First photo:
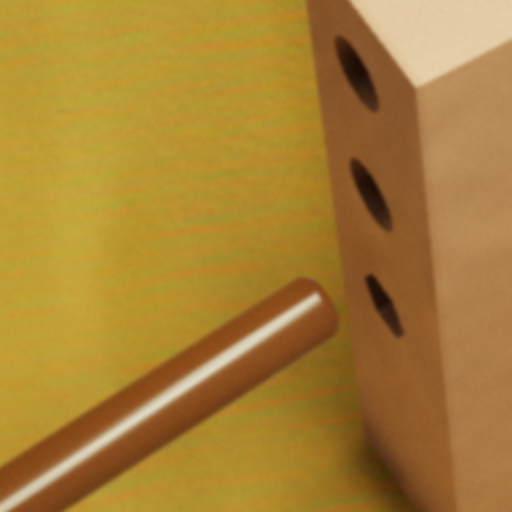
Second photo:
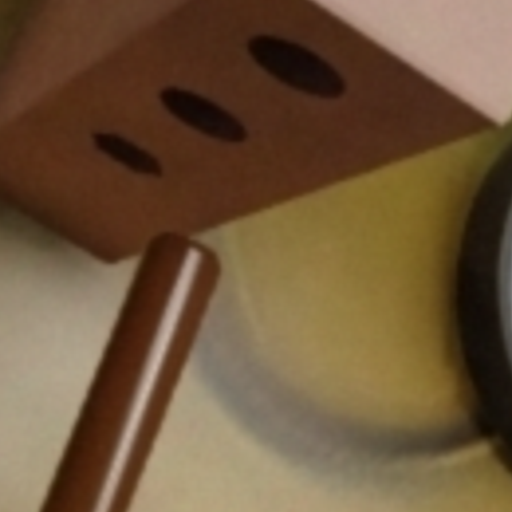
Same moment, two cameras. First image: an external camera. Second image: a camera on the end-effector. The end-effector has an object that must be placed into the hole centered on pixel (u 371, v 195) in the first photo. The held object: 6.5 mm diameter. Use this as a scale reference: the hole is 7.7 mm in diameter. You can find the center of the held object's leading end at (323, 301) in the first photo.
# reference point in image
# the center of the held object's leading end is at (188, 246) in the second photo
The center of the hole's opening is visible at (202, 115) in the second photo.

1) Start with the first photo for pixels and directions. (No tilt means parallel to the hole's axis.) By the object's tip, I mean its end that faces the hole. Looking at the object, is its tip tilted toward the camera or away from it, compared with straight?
away
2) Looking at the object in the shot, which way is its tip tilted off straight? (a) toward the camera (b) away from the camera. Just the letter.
b
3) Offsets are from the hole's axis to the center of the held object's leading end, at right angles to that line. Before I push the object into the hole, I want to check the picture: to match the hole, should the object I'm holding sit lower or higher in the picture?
higher
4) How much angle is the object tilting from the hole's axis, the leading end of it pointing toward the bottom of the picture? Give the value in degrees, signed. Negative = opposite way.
-5
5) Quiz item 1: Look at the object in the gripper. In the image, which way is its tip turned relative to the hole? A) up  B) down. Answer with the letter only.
A
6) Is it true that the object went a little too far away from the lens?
Yes
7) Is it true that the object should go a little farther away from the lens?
No
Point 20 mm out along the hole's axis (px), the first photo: (181, 294)
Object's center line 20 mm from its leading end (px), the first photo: (143, 417)
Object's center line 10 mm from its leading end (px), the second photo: (143, 359)
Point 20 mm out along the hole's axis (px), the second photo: (86, 336)
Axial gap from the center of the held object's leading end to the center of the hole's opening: 0.84 cm
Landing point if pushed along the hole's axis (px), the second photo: (234, 157)
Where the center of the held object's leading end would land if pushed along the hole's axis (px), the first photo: (401, 260)
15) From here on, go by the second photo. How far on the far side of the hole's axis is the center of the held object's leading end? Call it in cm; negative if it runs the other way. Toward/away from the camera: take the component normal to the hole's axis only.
0.55
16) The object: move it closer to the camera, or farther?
Closer
